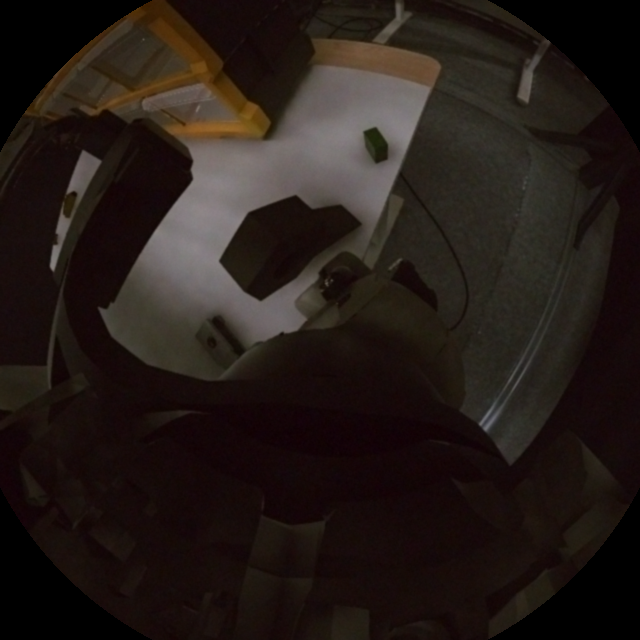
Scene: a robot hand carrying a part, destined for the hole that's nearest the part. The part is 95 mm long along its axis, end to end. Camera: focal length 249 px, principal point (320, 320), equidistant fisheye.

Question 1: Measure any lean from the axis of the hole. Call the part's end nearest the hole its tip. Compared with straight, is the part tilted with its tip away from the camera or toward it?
It's tilted with its tip toward the camera.
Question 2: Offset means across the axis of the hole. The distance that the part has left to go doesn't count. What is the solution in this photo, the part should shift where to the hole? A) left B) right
B
